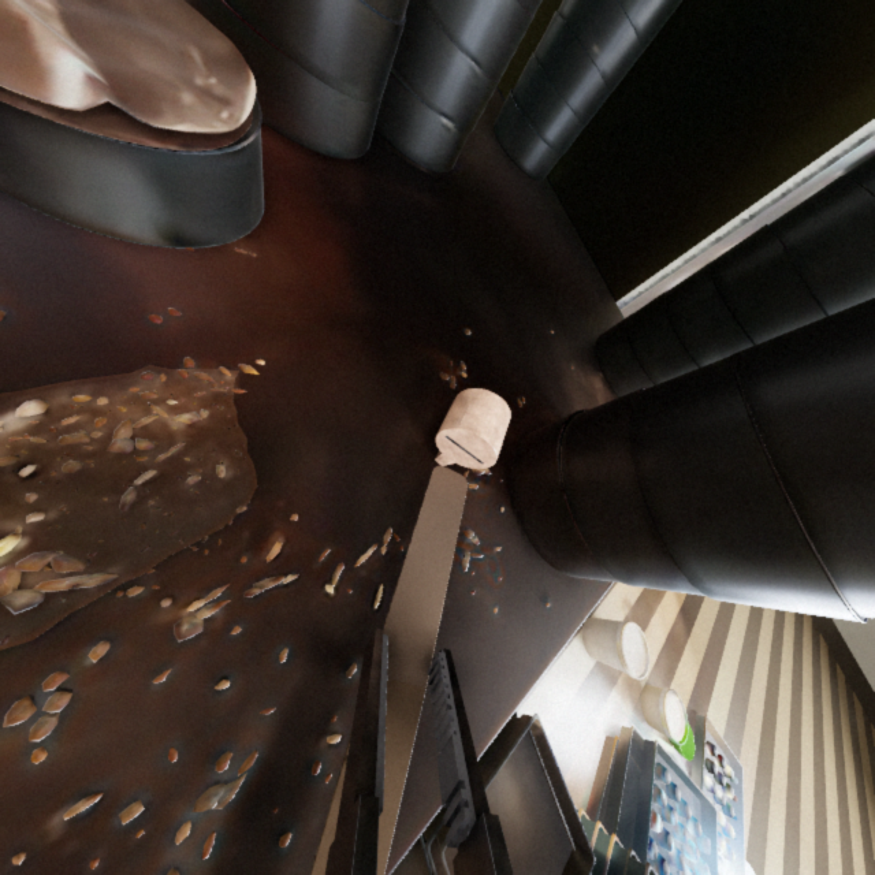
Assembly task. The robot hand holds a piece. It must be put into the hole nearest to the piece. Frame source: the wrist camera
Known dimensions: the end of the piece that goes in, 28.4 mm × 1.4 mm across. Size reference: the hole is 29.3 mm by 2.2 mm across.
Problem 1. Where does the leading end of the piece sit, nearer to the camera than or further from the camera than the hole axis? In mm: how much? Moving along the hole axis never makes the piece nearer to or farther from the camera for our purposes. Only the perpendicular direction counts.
7.9 mm further

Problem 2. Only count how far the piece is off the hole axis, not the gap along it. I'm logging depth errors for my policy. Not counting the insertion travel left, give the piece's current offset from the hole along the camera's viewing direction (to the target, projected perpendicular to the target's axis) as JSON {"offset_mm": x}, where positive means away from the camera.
{"offset_mm": 7.9}

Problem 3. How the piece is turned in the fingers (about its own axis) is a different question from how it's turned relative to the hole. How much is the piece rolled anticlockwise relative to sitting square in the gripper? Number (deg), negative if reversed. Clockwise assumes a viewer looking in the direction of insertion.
-2

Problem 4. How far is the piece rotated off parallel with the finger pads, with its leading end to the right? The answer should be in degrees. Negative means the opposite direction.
0

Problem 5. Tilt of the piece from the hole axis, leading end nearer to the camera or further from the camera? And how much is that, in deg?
0°
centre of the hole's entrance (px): (465, 450)
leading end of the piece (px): (452, 470)
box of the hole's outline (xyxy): [448, 438, 481, 462]
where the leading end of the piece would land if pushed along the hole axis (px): (459, 454)
